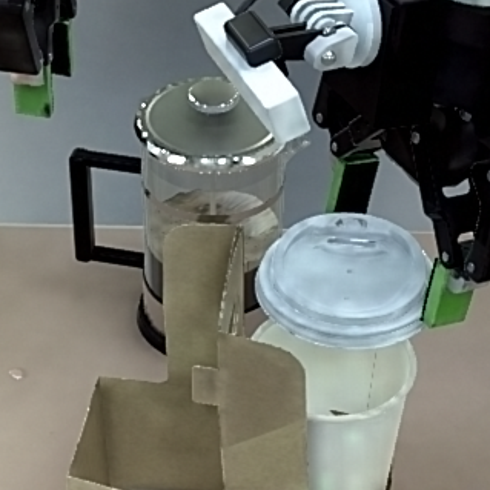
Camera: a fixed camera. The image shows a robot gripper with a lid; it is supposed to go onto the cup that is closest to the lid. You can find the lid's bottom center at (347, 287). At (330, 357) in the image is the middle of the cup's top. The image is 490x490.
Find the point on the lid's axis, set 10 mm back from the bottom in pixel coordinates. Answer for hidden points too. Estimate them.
(348, 272)
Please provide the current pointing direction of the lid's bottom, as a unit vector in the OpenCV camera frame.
[-0.02, 0.77, 0.64]
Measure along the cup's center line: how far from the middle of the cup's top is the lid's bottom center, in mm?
44.4 mm
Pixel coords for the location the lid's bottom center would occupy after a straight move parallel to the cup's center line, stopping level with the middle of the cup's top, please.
(342, 352)
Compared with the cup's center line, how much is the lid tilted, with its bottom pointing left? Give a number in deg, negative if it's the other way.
1
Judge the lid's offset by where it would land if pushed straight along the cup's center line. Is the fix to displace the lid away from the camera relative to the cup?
No
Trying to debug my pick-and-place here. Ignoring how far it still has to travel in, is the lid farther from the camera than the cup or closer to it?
Farther
